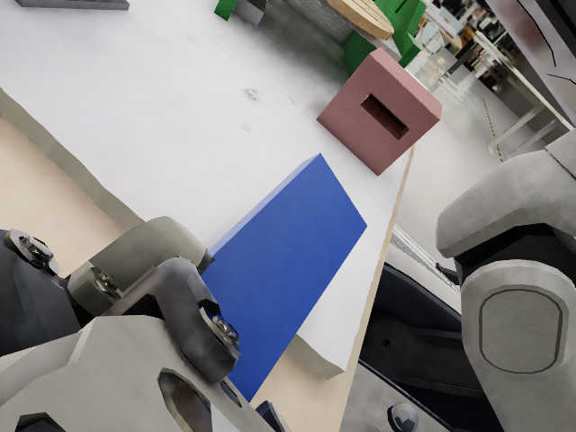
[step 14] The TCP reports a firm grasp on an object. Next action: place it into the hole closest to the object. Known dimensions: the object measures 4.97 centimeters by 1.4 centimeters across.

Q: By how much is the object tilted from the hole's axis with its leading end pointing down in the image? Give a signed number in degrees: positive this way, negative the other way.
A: -9
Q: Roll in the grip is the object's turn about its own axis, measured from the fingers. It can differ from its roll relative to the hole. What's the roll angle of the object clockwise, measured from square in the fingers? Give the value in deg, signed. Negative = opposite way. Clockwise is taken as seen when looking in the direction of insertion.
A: 9
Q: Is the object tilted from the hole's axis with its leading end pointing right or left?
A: right
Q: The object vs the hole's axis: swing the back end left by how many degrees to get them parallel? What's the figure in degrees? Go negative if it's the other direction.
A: -10
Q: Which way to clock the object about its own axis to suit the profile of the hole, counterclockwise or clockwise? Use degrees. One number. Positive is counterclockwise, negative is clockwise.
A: 17
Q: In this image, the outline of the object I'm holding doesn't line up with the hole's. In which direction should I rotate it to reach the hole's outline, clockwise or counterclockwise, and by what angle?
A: Counterclockwise, 17°.
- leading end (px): [335, 193]
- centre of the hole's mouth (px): [384, 117]
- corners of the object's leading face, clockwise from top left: [303, 161], [320, 152], [368, 226], [349, 230]
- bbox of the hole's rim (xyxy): [359, 92, 410, 140]
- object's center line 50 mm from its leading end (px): [288, 249]
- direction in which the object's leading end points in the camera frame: [0.53, -0.57, 0.63]
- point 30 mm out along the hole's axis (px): [379, 125]
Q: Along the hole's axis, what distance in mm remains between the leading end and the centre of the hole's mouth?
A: Can't tell exactly at this size: roughly 147 to 184 mm. A closer look would help.
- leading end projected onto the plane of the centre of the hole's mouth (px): [384, 116]
